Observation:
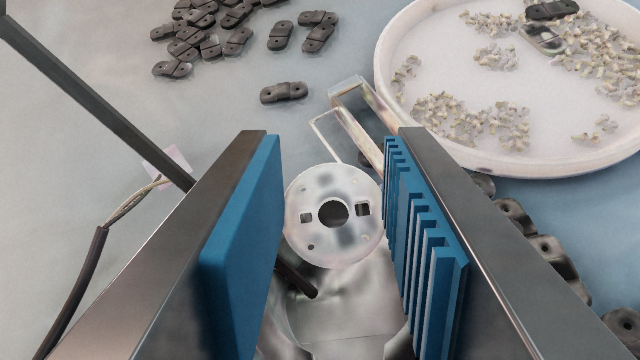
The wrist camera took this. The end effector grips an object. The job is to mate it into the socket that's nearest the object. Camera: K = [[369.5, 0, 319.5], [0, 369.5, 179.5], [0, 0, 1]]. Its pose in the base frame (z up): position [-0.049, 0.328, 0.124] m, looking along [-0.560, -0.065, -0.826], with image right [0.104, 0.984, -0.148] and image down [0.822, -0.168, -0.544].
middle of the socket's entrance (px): (338, 272)
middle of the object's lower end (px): (333, 215)
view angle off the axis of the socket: 20°
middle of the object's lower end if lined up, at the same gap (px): (335, 262)
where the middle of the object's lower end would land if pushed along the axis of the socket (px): (336, 226)

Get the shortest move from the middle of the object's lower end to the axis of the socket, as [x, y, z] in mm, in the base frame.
[12.2, -1.0, 0.0]

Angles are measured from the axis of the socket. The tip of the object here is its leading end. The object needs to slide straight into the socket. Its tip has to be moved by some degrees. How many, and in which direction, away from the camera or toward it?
17 degrees, toward the camera.

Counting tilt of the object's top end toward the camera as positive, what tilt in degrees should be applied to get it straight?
-17°

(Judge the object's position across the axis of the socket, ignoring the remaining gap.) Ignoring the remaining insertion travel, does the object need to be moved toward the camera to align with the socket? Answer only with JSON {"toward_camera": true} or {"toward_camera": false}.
{"toward_camera": true}

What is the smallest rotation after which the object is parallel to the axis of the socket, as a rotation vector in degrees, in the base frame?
[4, -16, 0]

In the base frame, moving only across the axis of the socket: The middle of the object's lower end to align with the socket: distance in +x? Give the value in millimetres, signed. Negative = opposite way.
+12.2

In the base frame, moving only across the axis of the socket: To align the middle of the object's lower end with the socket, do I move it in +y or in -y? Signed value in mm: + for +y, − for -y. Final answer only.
-1.0
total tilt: 17°
